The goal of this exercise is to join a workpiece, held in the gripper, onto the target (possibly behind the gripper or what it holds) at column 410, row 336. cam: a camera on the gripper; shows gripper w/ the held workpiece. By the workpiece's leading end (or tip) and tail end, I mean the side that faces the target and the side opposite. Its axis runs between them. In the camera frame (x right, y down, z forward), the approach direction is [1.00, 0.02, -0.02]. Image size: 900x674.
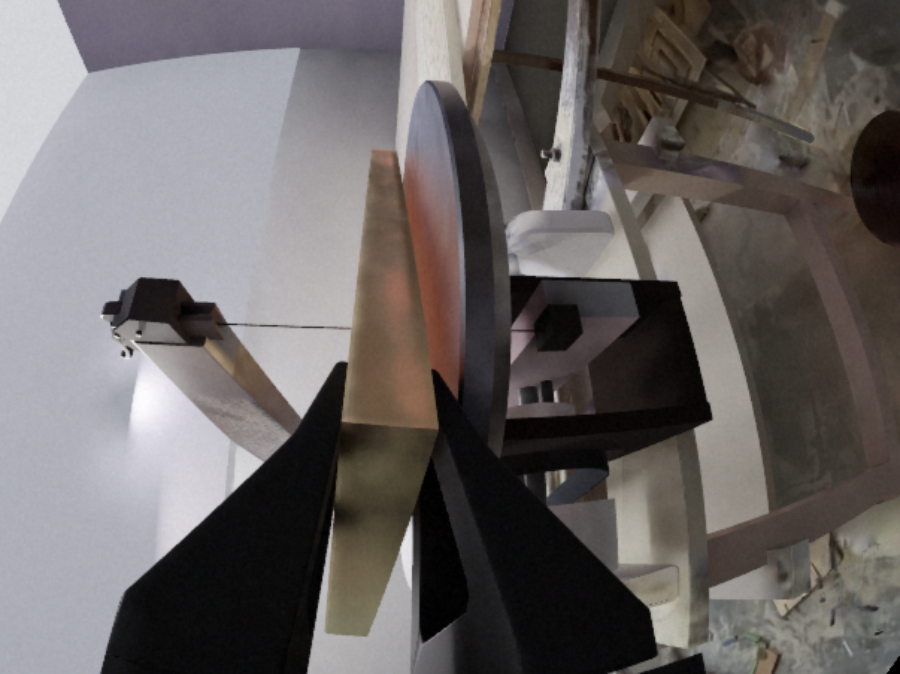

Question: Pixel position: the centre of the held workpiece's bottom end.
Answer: (388, 339)

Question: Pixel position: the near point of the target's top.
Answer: (461, 335)

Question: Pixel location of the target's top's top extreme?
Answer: (410, 113)

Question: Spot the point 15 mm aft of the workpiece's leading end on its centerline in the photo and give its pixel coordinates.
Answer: (358, 336)

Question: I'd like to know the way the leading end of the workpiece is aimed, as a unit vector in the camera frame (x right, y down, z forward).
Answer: [1.00, 0.09, 0.00]

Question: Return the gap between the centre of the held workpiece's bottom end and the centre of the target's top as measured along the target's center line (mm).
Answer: 10.8 mm

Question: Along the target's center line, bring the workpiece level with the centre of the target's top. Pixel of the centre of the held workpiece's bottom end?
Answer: (410, 339)

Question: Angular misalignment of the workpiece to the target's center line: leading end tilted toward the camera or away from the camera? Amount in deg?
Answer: Away, 2°

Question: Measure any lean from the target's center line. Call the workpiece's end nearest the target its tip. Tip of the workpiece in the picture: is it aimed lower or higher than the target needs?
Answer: lower

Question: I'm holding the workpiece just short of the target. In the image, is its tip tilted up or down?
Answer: Down
